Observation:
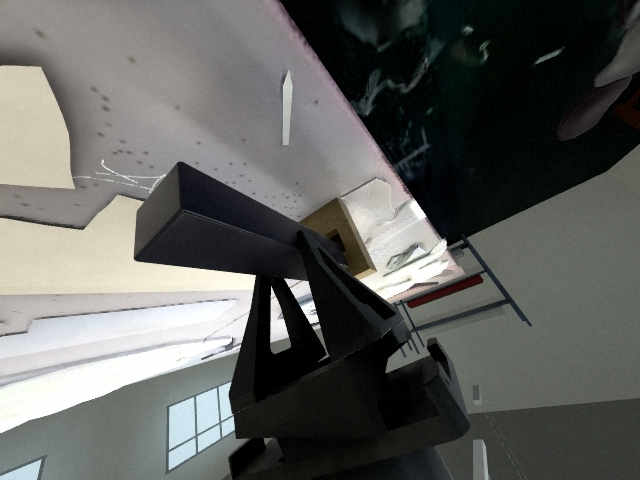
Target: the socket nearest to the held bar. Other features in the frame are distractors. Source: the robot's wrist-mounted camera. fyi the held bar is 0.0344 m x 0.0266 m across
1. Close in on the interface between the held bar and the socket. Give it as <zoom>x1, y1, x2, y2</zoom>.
<zoom>220, 170, 400, 350</zoom>
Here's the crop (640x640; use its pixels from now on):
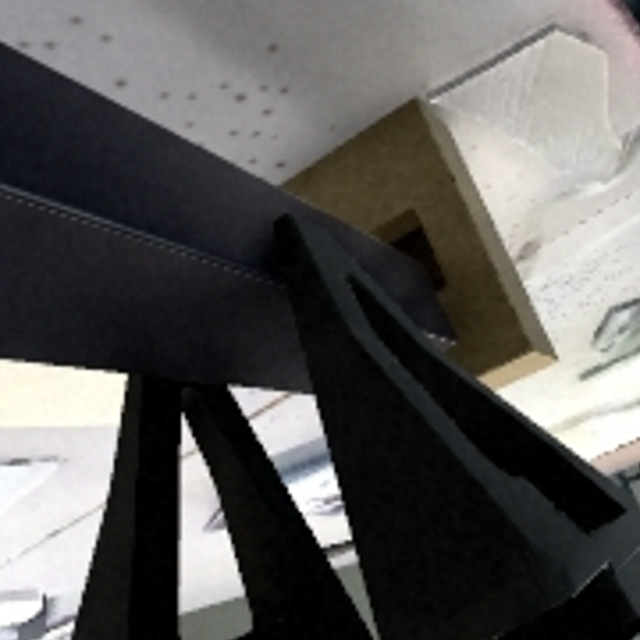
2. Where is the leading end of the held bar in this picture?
(390, 330)
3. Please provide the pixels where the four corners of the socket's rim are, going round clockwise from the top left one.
(320, 261), (414, 205), (448, 286), (347, 340)
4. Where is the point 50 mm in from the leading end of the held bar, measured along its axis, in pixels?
(286, 299)
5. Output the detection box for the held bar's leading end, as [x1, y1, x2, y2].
[326, 259, 461, 402]
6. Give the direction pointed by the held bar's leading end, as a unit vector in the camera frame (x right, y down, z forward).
[0.50, 0.24, 0.83]
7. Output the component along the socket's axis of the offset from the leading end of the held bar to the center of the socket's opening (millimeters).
6.2 mm
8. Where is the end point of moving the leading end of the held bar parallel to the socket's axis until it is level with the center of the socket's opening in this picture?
(399, 333)
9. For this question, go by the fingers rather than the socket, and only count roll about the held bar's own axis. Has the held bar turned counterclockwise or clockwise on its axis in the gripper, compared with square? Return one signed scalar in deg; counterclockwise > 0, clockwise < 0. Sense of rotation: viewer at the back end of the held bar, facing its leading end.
-2
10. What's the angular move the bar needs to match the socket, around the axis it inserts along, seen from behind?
4 degrees clockwise
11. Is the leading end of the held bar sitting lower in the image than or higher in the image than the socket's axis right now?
Lower
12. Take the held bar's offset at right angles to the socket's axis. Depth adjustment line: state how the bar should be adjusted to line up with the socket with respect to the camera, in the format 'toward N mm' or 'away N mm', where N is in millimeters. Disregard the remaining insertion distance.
away 13.2 mm
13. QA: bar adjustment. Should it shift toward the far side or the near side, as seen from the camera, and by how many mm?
Far side, 13.2 mm
